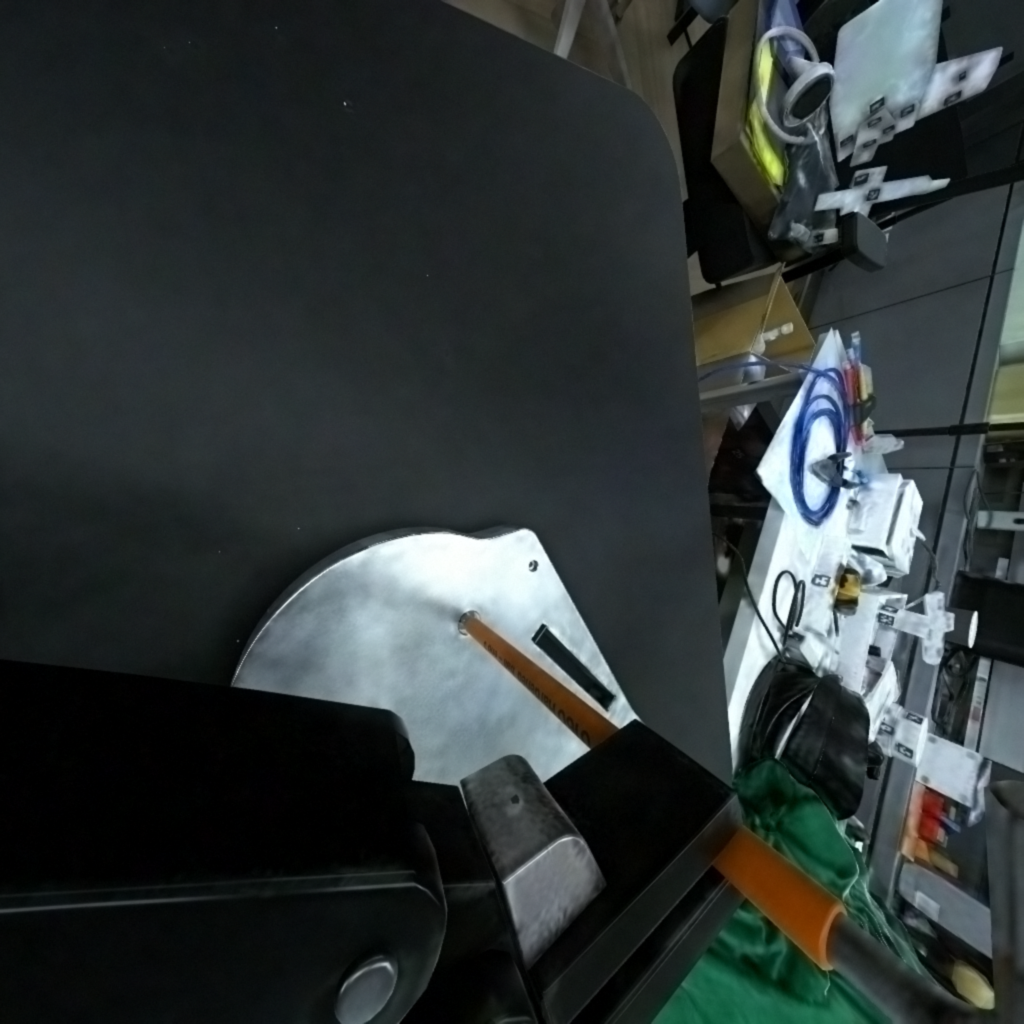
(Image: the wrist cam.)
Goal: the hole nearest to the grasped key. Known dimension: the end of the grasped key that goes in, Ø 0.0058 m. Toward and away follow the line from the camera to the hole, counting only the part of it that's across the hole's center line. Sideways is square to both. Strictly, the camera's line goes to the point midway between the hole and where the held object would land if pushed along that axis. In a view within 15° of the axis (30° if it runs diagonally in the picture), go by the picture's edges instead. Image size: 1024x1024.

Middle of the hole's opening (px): [469, 623]
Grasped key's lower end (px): [464, 618]
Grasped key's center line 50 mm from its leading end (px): [509, 656]
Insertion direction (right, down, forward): [-0.53, -0.08, 0.84]
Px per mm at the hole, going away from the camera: 1.6
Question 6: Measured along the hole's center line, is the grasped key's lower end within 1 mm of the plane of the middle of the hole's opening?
Yes
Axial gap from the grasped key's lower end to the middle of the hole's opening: 0.6 mm
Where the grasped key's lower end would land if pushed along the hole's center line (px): [464, 618]
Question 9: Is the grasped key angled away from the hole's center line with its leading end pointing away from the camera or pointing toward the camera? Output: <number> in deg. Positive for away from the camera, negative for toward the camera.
7
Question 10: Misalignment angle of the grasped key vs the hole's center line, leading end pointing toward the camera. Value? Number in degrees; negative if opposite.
-7
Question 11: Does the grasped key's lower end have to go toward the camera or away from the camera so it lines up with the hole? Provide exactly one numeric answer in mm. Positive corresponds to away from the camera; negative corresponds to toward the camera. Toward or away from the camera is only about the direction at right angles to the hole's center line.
4.3
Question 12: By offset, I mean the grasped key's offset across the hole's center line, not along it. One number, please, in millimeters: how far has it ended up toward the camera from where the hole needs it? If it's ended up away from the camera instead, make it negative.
+4.3 mm
